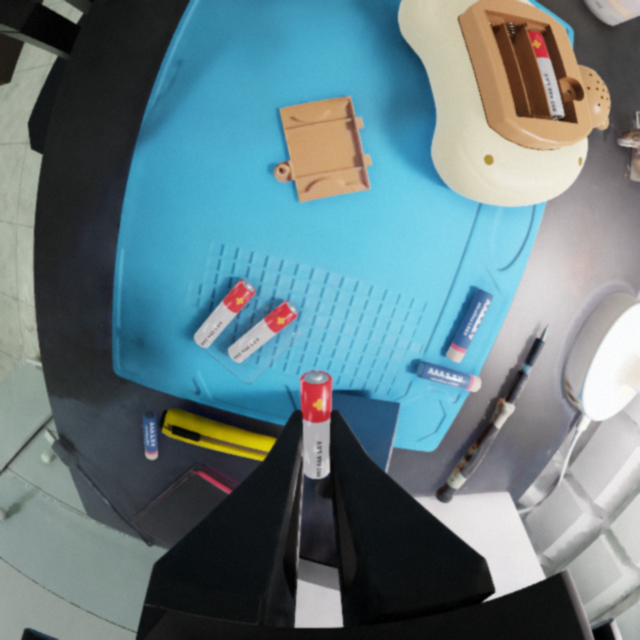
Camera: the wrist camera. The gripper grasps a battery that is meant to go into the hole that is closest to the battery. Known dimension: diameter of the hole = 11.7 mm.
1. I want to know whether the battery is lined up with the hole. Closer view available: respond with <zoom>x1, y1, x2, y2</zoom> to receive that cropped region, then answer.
<zoom>270, 410, 400, 540</zoom>
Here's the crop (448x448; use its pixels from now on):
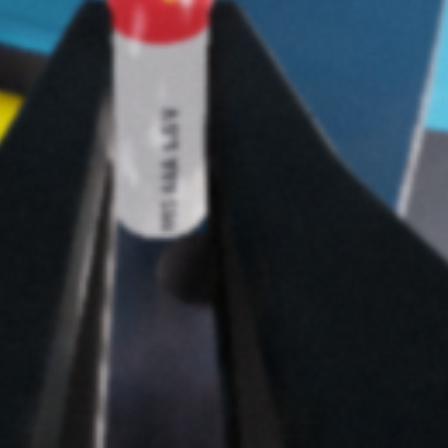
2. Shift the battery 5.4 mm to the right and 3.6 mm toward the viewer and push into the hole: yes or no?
Yes. It's already straight, so go ahead.
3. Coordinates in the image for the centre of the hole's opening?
(207, 268)
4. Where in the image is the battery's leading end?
(160, 208)
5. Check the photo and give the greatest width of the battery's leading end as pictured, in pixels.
91
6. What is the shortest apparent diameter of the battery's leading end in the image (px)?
63
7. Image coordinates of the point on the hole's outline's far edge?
(206, 231)
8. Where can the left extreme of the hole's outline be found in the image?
(156, 269)
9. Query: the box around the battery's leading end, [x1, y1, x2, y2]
[114, 177, 206, 241]
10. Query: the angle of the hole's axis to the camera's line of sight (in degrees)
39
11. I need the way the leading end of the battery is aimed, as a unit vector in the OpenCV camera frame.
[0.00, 0.95, 0.33]
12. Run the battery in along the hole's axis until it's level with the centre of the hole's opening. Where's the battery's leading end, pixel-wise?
(161, 246)
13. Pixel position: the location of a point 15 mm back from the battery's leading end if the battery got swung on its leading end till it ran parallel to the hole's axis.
(157, 115)
